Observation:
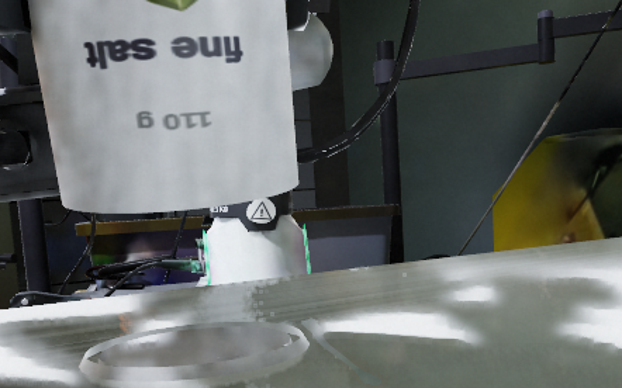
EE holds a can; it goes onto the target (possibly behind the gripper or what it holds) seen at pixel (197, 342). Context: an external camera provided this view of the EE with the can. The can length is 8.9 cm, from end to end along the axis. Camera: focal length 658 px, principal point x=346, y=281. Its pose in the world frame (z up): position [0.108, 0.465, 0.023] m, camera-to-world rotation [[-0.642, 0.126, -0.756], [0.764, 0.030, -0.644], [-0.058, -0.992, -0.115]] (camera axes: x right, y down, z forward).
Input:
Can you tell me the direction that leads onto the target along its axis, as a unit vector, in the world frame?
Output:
[0.00, 0.00, -1.00]

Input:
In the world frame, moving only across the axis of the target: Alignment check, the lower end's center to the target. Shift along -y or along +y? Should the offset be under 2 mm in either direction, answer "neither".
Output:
neither

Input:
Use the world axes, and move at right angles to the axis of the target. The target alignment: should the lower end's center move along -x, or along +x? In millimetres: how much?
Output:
+x, 0.4 mm

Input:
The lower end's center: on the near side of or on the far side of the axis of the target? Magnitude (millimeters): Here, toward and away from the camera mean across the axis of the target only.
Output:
Far side, 0.5 mm

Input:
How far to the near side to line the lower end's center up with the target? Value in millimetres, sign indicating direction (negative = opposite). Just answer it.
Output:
0.5

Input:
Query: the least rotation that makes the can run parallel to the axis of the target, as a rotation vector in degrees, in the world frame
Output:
[7, -8, 0]

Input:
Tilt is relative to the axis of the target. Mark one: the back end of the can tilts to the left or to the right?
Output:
left

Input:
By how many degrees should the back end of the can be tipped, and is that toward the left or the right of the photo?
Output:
2°, toward the right.

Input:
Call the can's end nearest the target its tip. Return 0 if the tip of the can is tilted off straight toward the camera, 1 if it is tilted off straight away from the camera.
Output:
1

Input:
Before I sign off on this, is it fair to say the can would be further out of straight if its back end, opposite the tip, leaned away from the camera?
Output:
No
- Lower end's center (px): x=184, y=190
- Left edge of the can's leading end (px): x=63, y=201
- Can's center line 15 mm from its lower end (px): x=173, y=102
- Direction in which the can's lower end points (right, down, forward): [0.05, 0.95, 0.29]
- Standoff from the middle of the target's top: 27.5 mm
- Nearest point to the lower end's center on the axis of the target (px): x=184, y=190
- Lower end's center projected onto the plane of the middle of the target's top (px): x=197, y=342
